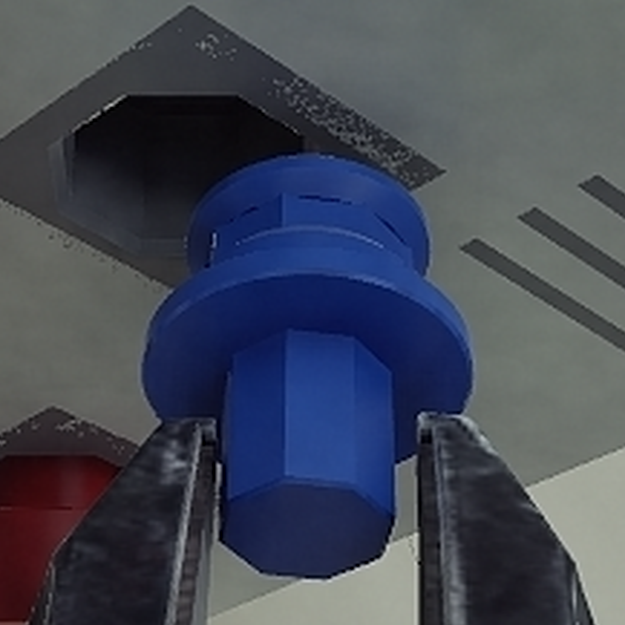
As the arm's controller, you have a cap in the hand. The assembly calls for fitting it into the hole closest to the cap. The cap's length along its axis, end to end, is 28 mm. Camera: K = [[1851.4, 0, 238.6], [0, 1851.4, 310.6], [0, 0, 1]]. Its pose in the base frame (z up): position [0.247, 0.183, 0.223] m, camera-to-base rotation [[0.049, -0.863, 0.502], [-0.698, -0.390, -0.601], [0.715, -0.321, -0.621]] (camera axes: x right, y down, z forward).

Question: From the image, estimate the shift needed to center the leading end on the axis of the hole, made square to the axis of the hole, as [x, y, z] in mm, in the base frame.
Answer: [-0.5, 5.0, -8.3]
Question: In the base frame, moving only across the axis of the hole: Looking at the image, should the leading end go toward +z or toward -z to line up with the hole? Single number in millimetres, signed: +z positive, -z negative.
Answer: -8.3
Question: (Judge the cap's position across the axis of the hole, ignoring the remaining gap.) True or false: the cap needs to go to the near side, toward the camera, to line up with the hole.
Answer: False
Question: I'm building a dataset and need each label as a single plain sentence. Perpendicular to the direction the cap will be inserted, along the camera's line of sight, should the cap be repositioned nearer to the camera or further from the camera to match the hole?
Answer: It should be repositioned further from the camera.
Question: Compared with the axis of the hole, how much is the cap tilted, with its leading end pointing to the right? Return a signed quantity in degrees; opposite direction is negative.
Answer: 1
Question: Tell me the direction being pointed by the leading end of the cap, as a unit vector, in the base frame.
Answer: [0.98, -0.13, -0.15]
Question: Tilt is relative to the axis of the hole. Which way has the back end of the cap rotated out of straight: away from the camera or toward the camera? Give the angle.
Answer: Toward the camera, 9°
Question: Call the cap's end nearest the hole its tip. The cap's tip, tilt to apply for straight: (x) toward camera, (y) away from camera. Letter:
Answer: x
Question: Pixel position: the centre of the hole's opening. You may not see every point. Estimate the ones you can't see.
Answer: (185, 176)
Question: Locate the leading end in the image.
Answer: (307, 224)
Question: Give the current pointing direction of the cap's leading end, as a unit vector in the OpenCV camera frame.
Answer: [0.03, -0.74, 0.67]
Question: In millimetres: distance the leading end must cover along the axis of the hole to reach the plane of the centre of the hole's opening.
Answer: 6.1 mm
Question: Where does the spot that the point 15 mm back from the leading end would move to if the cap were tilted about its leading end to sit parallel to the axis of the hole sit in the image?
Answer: (311, 398)
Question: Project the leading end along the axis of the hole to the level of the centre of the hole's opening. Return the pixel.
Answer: (306, 159)
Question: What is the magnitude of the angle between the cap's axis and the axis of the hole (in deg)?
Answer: 9
